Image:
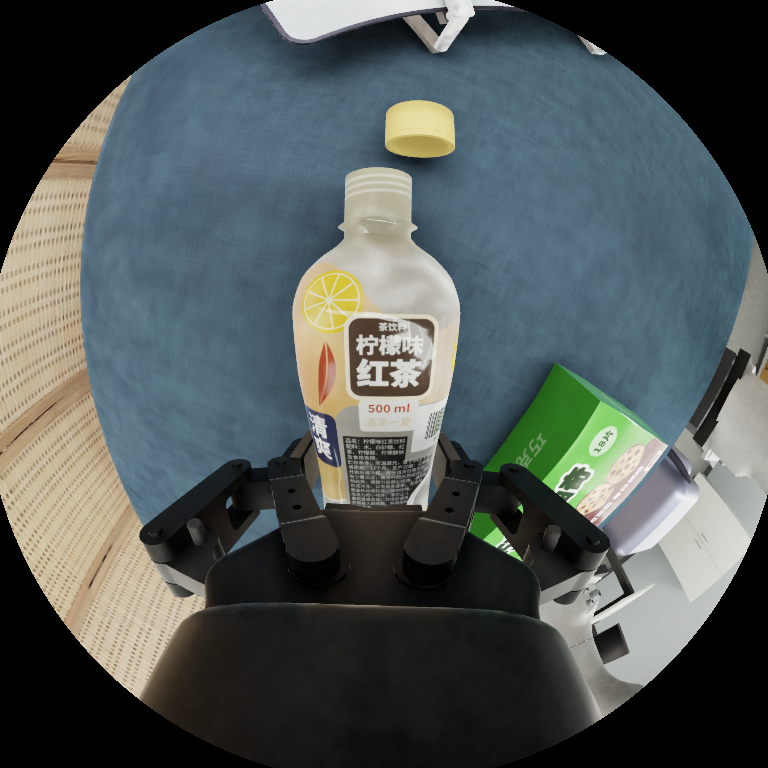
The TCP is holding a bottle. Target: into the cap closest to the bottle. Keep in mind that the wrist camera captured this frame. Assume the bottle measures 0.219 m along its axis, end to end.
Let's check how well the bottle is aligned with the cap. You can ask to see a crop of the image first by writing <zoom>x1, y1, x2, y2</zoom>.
<zoom>240, 10, 620, 390</zoom>
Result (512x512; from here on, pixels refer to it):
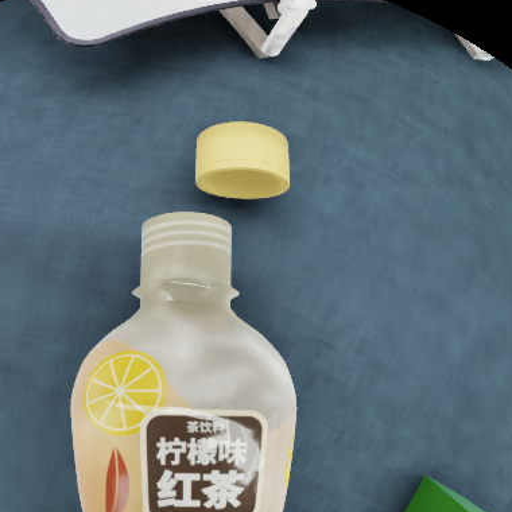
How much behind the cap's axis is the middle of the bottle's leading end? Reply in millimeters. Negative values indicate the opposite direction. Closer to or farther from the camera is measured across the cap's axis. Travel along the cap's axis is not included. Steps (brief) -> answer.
Leading end at (186, 227), cap at (242, 184)
Gap along the axis ≈ 20.8 mm
Pushed straight in, it lands at (187, 168)
Its miss has a component of 15.6 px toward the viewer
Scale that way ≈ 1.12 px/mm
Offset = 15.6 / 1.12 = 13.9 mm
Answer: -13.9
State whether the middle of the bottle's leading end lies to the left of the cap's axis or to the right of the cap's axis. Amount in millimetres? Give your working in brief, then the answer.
Leading end at (186, 227), cap at (242, 184)
Gap along the axis ≈ 20.8 mm
Pushed straight in, it lands at (187, 168)
Its miss has a component of 54.8 px to the left
Scale that way ≈ 3.24 px/mm
Offset = 54.8 / 3.24 = 16.9 mm
Answer: Left, 16.9 mm
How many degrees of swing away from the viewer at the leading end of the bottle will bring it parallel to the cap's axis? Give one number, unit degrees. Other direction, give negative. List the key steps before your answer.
If it were straight, the bottle would be seen about 75° from end-on
It's seen about 69° from end-on
Its rear end leans 75 - 69 = 6° toward the viewer, so its leading end points away from the viewer
Answer: -6
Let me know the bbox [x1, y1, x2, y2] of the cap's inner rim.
[202, 169, 283, 197]
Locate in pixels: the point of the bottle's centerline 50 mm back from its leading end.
(184, 390)
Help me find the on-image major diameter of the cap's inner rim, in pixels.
81 px
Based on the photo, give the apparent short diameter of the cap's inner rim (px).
27 px
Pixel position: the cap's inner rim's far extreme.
(239, 197)
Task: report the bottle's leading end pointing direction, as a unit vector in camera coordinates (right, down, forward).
[0.02, -0.93, -0.37]
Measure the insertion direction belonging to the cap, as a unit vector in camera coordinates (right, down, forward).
[0.01, -0.89, -0.46]
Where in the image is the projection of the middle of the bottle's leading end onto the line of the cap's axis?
(242, 239)
